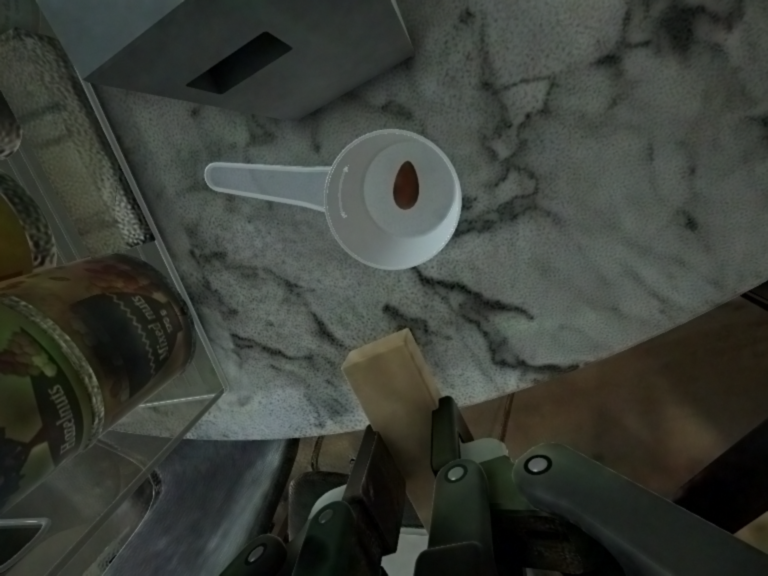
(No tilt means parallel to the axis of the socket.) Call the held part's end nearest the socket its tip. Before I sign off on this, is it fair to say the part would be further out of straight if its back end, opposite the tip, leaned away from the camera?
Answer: No
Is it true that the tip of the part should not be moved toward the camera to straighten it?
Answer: No
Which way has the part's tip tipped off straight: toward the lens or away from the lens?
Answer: Away from the lens, by 6°.
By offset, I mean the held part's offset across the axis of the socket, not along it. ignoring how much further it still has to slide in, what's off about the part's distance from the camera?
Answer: it's too far
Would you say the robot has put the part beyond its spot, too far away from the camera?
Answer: Yes
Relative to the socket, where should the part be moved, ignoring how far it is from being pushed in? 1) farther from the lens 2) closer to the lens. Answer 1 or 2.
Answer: 2
